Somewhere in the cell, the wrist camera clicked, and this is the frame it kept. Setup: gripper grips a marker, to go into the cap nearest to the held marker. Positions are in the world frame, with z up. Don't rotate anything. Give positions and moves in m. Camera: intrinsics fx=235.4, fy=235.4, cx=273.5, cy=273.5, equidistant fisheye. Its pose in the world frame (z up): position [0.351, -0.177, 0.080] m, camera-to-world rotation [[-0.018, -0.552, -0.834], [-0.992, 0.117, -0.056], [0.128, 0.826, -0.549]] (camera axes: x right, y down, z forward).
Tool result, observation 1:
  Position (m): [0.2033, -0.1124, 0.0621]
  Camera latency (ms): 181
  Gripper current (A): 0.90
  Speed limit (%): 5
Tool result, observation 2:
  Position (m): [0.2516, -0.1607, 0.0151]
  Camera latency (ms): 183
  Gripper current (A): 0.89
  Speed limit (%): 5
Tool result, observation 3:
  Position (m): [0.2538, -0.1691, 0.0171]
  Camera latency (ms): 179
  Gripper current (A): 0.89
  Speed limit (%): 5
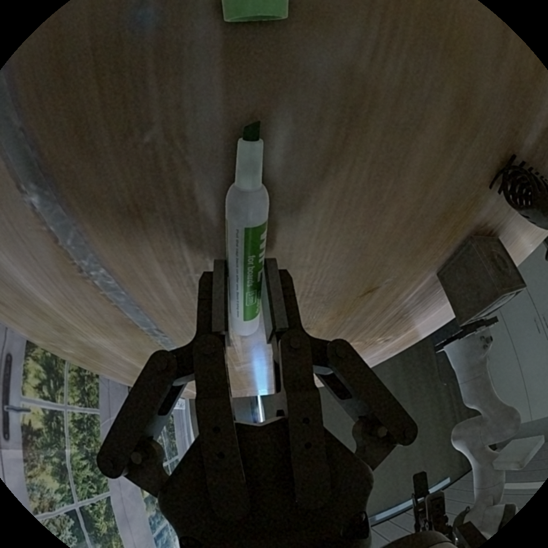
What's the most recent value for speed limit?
5%
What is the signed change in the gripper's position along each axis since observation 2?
[0.0022, -0.0084, 0.0020]
